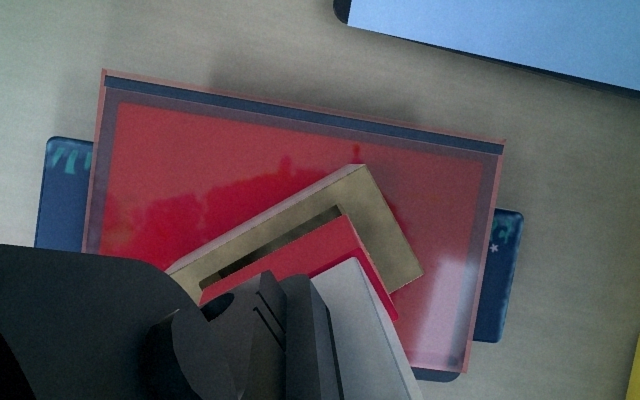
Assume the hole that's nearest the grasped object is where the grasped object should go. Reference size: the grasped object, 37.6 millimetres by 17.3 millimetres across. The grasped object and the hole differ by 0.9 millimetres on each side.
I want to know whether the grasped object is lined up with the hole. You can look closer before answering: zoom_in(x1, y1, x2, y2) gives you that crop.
zoom_in(100, 50, 450, 400)
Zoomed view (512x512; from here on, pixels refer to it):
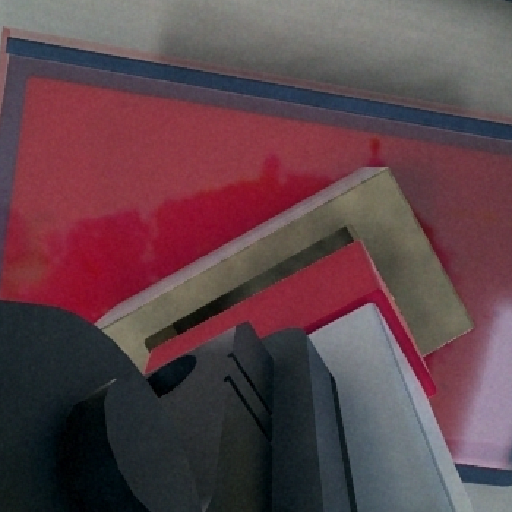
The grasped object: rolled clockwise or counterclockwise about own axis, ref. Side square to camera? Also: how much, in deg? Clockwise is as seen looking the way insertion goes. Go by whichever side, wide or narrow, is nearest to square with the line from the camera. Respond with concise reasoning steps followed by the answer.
Across its leading end, its midline runs from [178, 391] to [384, 282]
Square to the camera, that would run from [161, 344] to [396, 330]
So it's rolled about 27° counterclockwise
Answer: Counterclockwise, 27°
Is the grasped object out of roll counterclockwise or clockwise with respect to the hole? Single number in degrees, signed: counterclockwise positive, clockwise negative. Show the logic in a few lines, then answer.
Across its leading end, its midline runs from [178, 391] to [384, 282]
Matched to the hole, that would run from [178, 391] to [384, 282]
So it's rolled about 0°
Answer: 0
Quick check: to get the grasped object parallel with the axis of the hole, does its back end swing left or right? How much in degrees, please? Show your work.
Leading end at [280, 337]
10 mm back along its center line: [281, 367]
If it were straight, that would be at [280, 354]
The difference has a component of 0.9 px right
At about 6.88 px/mm, that's 0.9 / 6.88 = 0.1 mm
Its back end leans asin(0.1 / 10) = 1° that way, so its leading end points left
Answer: Left, 1°
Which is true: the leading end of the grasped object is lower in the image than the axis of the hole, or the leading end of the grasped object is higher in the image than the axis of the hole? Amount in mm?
Lower, 0.1 mm
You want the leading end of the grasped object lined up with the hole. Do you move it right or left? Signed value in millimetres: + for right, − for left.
-0.7
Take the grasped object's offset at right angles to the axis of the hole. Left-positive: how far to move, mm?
0.7 mm
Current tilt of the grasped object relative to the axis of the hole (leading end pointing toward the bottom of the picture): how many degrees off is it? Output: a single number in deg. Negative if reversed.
-12
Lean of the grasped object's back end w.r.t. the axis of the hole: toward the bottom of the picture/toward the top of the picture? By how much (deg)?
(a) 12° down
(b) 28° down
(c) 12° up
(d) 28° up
a
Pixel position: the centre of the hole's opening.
[275, 330]
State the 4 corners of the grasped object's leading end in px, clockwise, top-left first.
[149, 349], [359, 237], [408, 326], [205, 431]
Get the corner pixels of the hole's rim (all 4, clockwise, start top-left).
[142, 340], [351, 222], [406, 321], [200, 438]
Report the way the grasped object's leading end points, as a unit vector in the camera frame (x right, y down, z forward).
[-0.08, -0.28, 0.96]
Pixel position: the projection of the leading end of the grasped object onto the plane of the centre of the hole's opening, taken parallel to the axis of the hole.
[279, 331]
